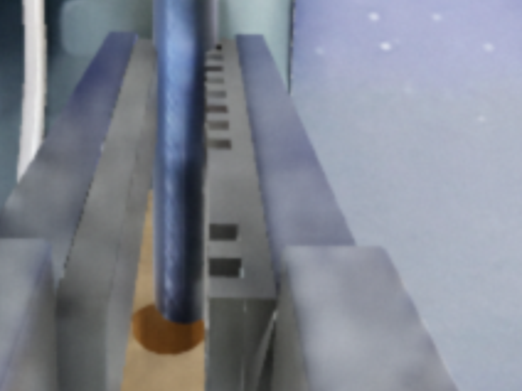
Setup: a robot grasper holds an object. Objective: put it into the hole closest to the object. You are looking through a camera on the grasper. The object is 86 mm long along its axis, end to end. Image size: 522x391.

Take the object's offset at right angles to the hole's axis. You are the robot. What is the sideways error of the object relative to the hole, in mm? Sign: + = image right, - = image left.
+1.8 mm
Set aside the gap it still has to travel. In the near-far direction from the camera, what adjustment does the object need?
Move it nearer the camera.
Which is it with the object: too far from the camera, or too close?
Too far from the camera, 4.7 mm.
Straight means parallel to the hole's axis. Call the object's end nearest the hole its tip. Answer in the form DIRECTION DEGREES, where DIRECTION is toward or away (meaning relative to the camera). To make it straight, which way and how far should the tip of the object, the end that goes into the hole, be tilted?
toward 4
